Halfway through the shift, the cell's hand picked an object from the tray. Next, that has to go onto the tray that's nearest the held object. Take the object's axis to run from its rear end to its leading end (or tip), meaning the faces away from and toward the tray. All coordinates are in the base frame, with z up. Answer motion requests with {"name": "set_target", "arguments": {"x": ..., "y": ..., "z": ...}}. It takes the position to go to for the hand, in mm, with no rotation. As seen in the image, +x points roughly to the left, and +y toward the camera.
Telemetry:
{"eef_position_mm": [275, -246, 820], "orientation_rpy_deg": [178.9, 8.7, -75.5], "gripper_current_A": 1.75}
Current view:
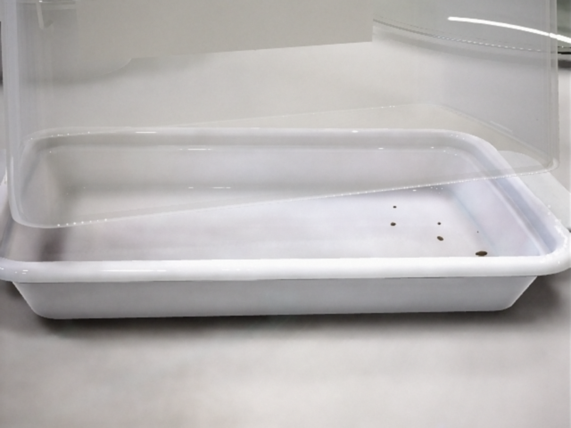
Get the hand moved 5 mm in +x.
{"name": "set_target", "arguments": {"x": 280, "y": -246, "z": 820}}
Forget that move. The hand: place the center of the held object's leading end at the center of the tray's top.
{"name": "set_target", "arguments": {"x": 275, "y": -245, "z": 810}}
